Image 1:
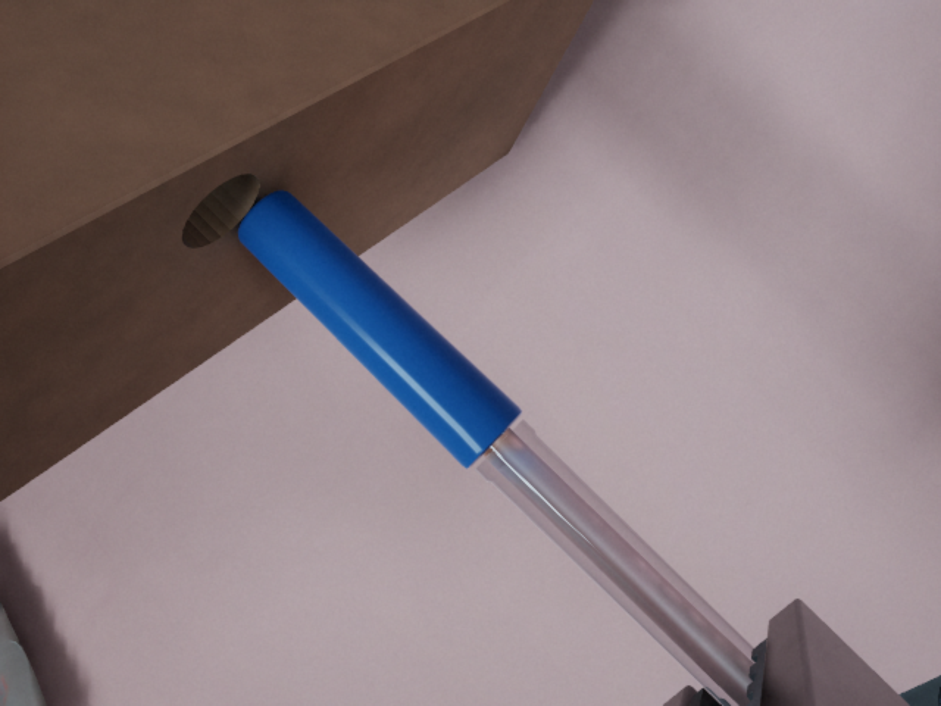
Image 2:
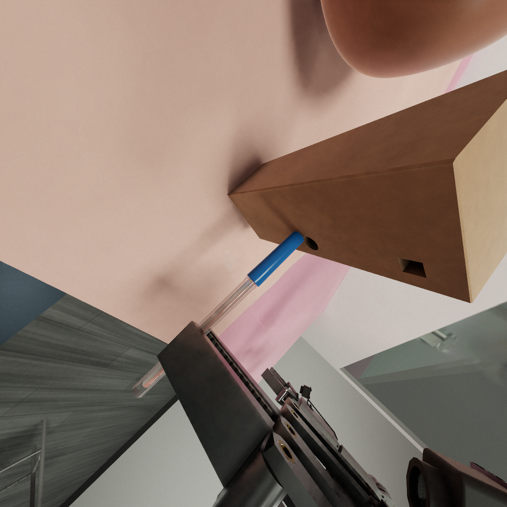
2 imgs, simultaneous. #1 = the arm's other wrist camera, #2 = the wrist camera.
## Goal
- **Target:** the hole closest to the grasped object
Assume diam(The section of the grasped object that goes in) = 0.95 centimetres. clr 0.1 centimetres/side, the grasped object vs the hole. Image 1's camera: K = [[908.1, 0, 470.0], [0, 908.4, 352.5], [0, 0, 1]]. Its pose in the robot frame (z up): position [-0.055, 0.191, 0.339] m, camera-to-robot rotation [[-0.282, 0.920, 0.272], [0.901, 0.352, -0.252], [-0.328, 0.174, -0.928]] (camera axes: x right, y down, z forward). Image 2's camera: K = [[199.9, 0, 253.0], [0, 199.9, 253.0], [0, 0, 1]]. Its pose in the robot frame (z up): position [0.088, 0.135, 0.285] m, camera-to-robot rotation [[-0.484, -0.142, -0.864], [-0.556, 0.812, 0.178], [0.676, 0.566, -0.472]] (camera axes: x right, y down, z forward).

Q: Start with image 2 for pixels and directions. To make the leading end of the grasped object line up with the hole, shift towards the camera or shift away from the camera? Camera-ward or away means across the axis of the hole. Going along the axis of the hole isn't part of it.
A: towards

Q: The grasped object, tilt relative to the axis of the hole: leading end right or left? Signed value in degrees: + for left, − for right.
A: -1

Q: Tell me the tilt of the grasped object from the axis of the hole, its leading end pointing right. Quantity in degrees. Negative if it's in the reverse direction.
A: 1

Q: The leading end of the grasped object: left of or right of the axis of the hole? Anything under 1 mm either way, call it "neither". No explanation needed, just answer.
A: left

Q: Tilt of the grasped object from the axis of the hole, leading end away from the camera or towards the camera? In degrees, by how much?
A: 1 degree towards
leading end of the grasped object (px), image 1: (260, 213)
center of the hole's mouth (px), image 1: (221, 211)
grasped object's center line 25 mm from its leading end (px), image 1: (402, 350)
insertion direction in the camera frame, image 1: [-0.71, -0.70, 0.12]
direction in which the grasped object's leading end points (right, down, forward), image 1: [-0.72, -0.69, 0.10]
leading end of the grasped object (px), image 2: (299, 235)
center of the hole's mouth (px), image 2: (310, 243)
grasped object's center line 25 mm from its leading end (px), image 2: (271, 262)
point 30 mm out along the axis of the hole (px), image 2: (277, 278)
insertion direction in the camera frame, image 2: [0.70, -0.68, 0.19]
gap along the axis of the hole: 0.0 cm
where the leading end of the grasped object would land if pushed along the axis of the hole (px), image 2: (299, 235)
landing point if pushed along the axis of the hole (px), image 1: (260, 212)

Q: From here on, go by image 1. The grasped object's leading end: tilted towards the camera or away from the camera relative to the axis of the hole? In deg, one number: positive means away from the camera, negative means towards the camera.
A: -1
